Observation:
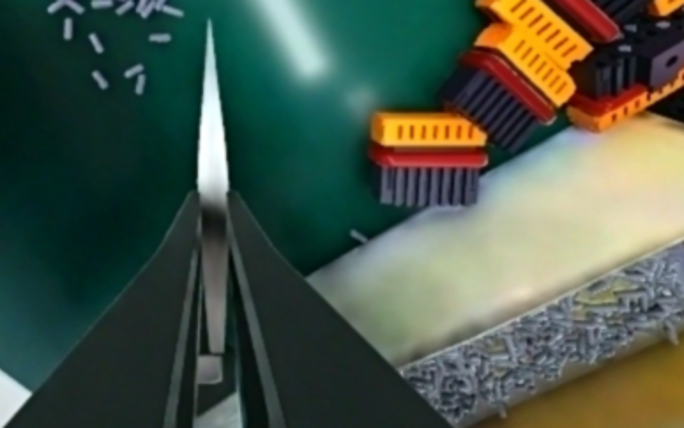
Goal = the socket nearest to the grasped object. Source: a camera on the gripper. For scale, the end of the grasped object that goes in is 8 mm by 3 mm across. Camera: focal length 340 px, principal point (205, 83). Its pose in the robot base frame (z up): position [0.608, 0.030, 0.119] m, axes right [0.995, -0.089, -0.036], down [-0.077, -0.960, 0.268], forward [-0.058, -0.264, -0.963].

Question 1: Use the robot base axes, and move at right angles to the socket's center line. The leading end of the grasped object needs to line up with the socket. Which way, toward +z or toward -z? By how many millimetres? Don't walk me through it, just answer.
+z, 3.9 mm
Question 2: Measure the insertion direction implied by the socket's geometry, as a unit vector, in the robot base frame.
[0.00, -1.00, 0.00]
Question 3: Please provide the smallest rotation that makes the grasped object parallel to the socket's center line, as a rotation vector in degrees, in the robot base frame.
[-2, 0, 4]
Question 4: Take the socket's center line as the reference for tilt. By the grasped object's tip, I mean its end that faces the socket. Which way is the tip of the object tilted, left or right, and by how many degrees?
Left, 3 degrees
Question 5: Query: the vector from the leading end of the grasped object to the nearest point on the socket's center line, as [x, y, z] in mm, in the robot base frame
[-6.2, 0.0, 3.9]
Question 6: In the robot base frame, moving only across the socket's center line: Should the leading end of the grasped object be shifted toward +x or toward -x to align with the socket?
-x
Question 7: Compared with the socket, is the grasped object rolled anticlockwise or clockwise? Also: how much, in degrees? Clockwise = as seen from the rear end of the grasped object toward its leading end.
anticlockwise, 1°
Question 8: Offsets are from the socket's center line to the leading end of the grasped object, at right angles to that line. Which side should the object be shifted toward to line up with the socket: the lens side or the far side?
the lens side
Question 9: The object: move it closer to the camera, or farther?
Closer
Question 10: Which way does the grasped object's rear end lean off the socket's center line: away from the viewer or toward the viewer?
toward
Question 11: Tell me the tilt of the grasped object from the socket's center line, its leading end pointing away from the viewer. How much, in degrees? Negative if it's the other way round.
+3
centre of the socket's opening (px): (200, 368)
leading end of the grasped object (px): (216, 350)
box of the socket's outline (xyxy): [180, 356, 219, 382]
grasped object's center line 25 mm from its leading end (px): (215, 299)
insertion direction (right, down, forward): [0.09, 0.96, 0.26]
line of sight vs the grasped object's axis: 34°
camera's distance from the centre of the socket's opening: 16.2 cm
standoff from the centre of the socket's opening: 3.3 mm
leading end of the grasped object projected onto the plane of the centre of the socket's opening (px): (217, 357)
